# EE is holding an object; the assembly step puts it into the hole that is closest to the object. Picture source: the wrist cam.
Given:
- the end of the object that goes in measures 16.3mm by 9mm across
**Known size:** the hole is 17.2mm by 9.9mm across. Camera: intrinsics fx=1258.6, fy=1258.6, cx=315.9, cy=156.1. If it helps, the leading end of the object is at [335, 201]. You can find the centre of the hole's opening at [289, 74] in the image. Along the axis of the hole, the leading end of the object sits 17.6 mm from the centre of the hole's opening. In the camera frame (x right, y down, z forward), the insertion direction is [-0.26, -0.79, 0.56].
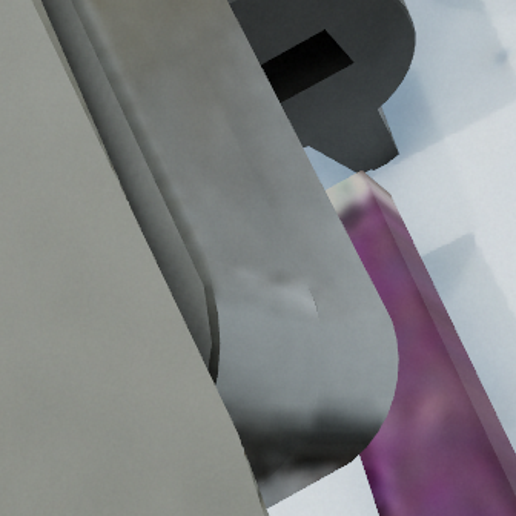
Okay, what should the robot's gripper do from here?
Tilt the object's back end 3 degrees left, pivoting on its leading end. Turn it 3 degrees clockwise, as seen from its back end. Move the object 1 mm left and 9 mm toward the camera. Then push it straight in.
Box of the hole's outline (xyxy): [222, 29, 354, 116]
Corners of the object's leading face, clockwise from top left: [280, 214], [360, 165], [388, 189], [311, 236]
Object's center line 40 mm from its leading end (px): [433, 449]
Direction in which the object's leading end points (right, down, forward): [-0.30, -0.76, 0.57]
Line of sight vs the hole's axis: 52 degrees
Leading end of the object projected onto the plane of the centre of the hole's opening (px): [304, 108]
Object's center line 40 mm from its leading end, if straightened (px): [418, 456]
